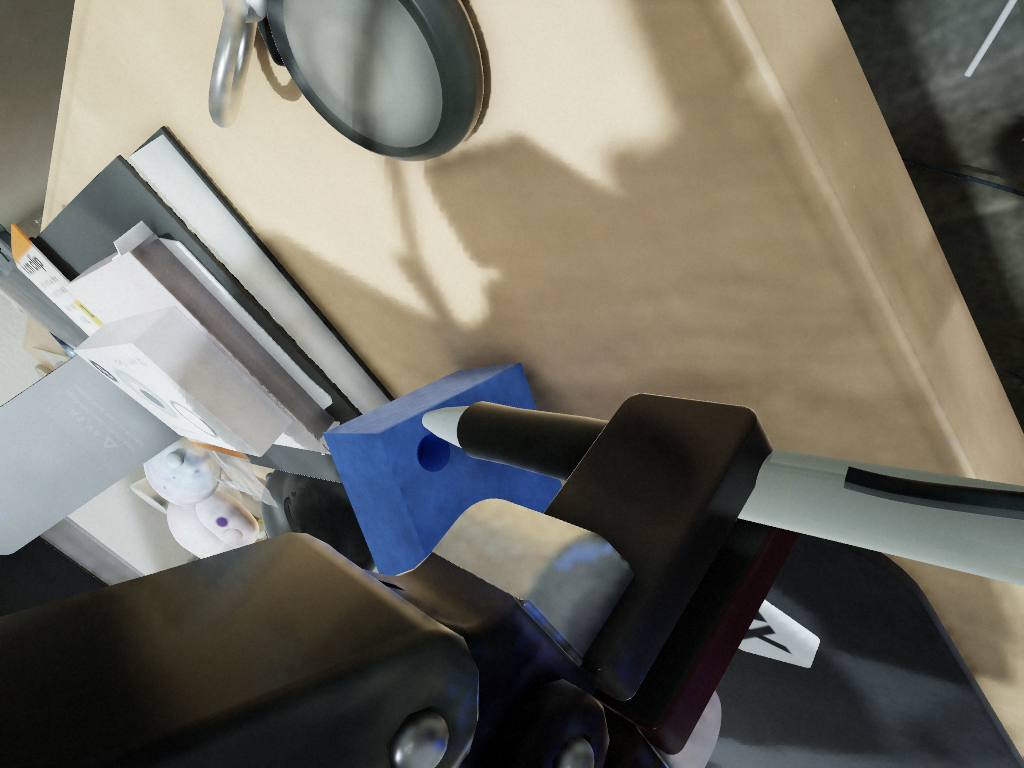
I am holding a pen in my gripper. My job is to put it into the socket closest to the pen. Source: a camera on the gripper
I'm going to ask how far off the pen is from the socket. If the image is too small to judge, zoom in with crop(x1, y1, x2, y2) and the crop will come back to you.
crop(330, 320, 520, 510)
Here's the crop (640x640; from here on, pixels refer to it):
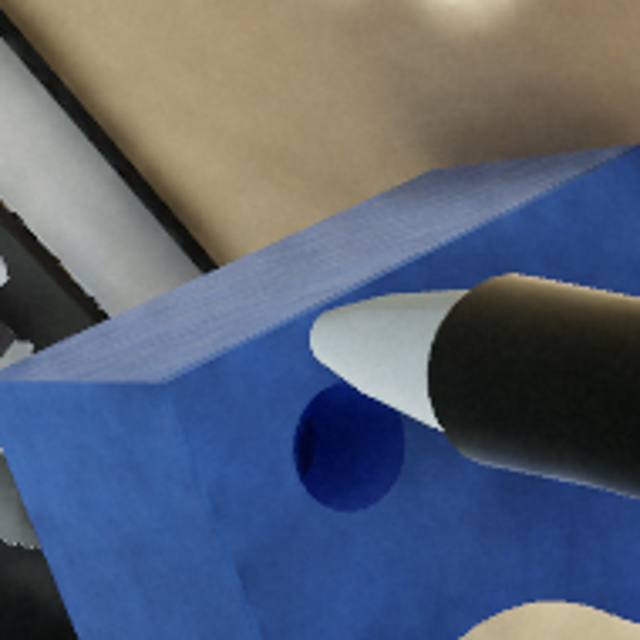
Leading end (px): [333, 336]
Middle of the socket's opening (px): [350, 446]
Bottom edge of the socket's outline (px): [349, 513]
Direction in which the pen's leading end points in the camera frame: [-0.66, -0.07, 0.75]
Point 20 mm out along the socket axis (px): [533, 454]
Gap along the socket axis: 2.5 mm
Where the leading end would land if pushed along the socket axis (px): [312, 337]
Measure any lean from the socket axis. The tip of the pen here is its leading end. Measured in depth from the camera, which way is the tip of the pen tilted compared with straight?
Toward the camera
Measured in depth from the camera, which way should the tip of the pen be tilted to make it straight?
Away from the camera
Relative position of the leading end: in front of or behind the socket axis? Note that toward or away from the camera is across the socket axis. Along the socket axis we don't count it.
In front
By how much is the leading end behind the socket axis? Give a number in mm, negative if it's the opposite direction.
-3.1
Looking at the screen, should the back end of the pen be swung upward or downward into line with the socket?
upward
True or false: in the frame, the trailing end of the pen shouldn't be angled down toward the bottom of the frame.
True
